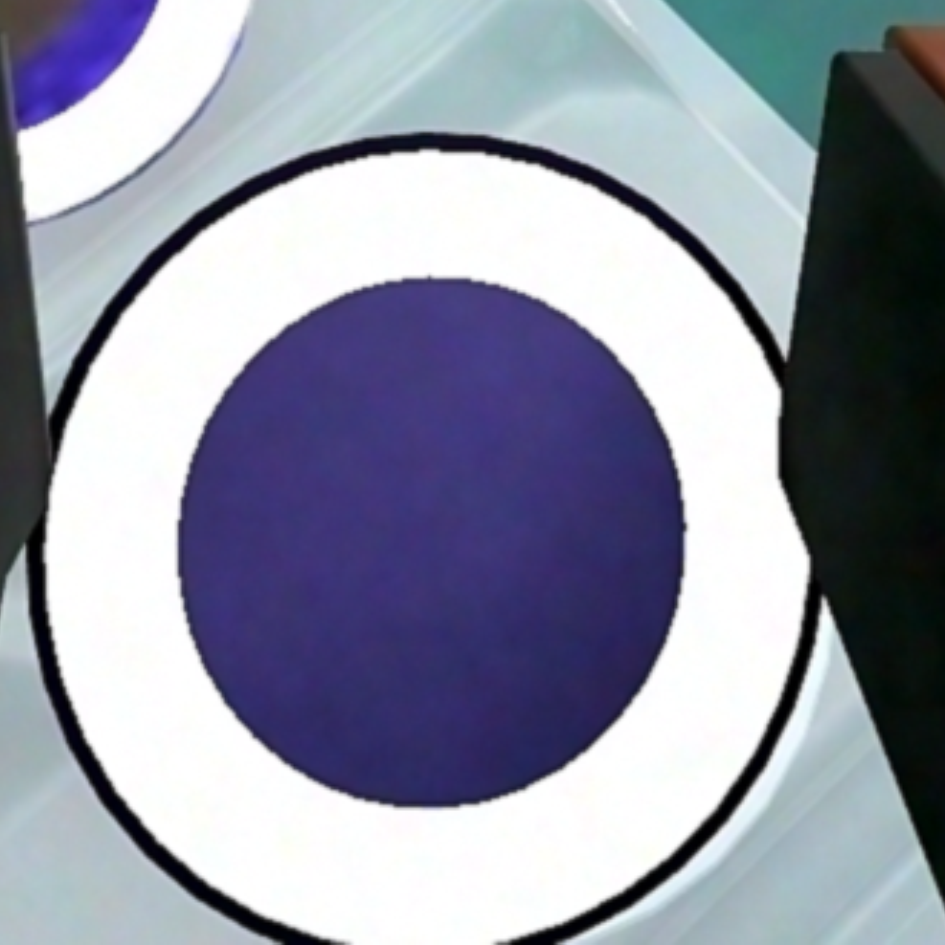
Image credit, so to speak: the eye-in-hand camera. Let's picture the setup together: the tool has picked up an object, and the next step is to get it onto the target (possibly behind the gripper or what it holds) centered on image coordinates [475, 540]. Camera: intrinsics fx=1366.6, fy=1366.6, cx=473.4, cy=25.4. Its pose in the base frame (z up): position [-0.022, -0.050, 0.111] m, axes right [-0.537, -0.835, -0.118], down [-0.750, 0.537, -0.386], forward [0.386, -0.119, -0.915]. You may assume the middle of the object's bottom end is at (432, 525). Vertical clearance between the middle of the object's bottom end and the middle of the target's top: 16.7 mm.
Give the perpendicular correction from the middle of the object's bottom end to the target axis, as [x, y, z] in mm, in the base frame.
[-0.4, -0.2, 0.0]
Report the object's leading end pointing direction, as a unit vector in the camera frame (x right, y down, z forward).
[-0.07, 0.15, 0.99]
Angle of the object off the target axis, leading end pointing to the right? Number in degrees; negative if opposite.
-10
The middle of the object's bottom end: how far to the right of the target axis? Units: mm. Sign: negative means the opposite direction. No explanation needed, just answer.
-0.4
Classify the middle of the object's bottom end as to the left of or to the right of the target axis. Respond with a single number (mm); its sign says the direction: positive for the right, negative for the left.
-0.4
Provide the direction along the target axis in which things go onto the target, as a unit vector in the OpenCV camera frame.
[0.12, 0.39, 0.91]
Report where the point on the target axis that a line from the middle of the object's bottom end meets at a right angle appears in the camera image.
(439, 528)
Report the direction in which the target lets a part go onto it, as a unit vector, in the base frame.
[0.00, 0.00, -1.00]
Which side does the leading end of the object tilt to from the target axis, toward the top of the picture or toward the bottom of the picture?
up
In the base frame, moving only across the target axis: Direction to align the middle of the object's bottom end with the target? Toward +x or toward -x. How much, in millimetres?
0.4 mm -x
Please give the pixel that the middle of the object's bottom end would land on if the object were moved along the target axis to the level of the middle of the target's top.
(469, 538)
